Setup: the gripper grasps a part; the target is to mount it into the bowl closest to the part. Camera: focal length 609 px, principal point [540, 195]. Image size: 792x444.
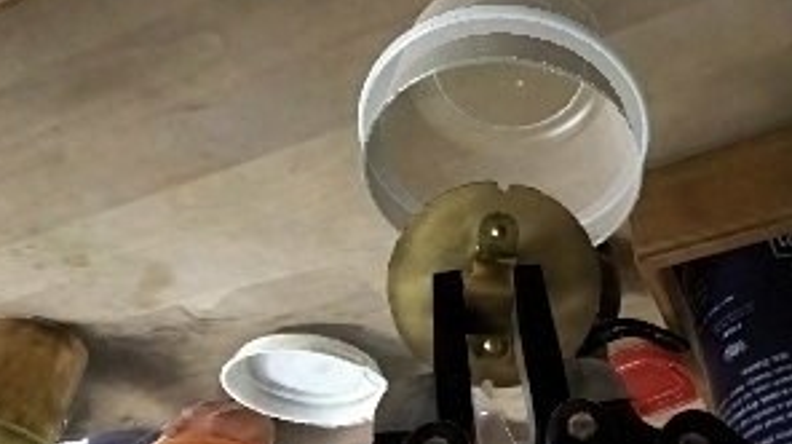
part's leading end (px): [494, 285]
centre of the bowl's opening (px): [502, 181]
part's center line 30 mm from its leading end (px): [489, 319]
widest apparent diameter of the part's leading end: 213 px
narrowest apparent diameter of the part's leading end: 205 px
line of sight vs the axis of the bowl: 42°
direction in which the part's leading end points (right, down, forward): [-0.04, -0.11, 0.99]
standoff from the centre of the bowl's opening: 32.4 mm
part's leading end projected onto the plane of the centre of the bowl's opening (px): [499, 205]
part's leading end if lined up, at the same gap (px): [498, 261]
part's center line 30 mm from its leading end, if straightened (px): [488, 382]

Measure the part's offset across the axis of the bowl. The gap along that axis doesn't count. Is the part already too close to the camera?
No

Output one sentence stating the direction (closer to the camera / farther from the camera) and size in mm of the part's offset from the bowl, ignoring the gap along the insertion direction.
The part is 10.5 mm farther from the camera.

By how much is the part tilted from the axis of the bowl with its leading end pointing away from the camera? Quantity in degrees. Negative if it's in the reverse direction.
37

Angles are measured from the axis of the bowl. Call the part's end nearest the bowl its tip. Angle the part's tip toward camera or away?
toward
